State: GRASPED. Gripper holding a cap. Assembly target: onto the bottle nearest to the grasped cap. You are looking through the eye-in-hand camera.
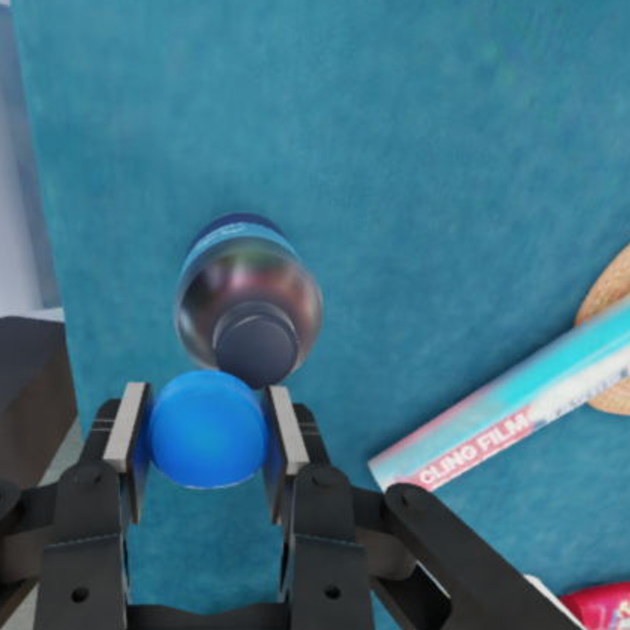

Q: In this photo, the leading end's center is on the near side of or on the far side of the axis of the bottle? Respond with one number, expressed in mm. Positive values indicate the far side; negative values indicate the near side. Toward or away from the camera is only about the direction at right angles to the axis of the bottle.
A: 13.7
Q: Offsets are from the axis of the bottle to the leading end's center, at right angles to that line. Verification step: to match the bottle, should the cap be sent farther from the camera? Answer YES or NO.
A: NO
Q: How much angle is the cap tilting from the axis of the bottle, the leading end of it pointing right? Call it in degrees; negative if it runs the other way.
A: -2
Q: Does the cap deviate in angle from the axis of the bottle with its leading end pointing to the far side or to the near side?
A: Far side
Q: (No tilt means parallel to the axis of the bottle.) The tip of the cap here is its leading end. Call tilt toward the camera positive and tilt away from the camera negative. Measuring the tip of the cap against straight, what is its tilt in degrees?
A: -8°
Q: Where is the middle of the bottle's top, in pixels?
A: (257, 355)
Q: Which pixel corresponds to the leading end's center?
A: (207, 423)
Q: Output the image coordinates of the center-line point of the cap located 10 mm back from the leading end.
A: (207, 437)
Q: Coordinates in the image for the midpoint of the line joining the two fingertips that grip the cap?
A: (207, 420)
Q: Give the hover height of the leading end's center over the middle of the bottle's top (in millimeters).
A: 17.5 mm
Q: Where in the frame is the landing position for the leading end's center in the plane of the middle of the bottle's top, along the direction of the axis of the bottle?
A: (208, 396)
